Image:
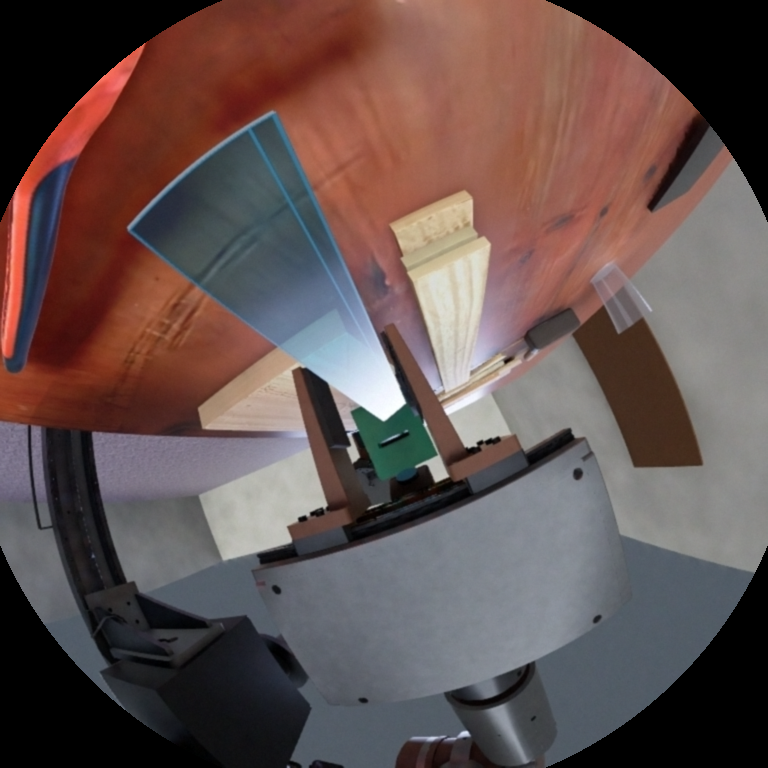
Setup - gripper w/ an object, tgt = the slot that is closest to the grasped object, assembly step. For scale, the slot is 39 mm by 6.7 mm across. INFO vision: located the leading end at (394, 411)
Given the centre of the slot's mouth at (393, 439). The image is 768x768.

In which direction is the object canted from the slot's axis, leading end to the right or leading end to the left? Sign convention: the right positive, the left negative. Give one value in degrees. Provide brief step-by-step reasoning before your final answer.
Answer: Leading end at (394, 411)
50 mm back along its center line: (389, 405)
If it were straight, that would be at (388, 405)
The difference has a component of 0.6 px to the right
At about 1.0 px/mm, that's 0.6 / 1.0 = 0.6 mm
Its tail end leans asin(0.6 / 50) = 1° that way, so its leading end points to the left
Answer: -1
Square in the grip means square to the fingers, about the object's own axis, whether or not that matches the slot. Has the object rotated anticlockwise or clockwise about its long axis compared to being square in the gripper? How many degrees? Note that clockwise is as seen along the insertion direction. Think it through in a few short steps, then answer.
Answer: Across its leading end, its midline runs from (383, 421) to (405, 402)
Square in the fingers, that would run from (381, 417) to (407, 406)
So it's rolled about 17° anticlockwise
Answer: anticlockwise, 17°
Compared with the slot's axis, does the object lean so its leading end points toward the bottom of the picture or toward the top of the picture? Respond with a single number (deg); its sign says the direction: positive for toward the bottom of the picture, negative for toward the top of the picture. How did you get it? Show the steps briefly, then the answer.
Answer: Leading end at (394, 411)
50 mm back along its center line: (389, 405)
If it were straight, that would be at (388, 405)
The difference has a component of 0.1 px toward the top of the picture
At about 1.0 px/mm, that's 0.1 / 1.0 = 0.1 mm
Its tail end leans asin(0.1 / 50) = 0° that way
Answer: 0
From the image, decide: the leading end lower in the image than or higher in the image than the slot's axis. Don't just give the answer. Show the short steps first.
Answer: Leading end at (394, 411), slot at (393, 439)
Gap along the axis ≈ 2.5 mm
Pushed straight in, it lands at (394, 412)
Its miss has a component of 27.4 px toward the top of the picture
Scale that way ≈ 0.85 px/mm
Offset = 27.4 / 0.85 = 32.2 mm
Answer: higher
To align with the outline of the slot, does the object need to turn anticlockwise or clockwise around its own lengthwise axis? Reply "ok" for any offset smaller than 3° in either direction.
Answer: clockwise
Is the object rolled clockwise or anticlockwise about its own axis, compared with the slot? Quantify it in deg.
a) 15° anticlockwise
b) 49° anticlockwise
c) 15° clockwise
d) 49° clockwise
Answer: a
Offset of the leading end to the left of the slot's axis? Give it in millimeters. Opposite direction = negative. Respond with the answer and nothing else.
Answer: -1.7
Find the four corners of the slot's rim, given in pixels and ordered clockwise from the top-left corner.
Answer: (377, 443), (407, 429), (409, 434), (379, 448)
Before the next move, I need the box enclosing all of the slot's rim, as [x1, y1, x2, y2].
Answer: [377, 429, 409, 448]
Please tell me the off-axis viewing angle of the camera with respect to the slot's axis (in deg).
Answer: 7°
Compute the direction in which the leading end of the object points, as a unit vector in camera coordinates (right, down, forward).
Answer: [0.14, 0.22, 0.96]
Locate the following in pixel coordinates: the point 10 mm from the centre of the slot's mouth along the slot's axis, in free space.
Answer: (392, 439)
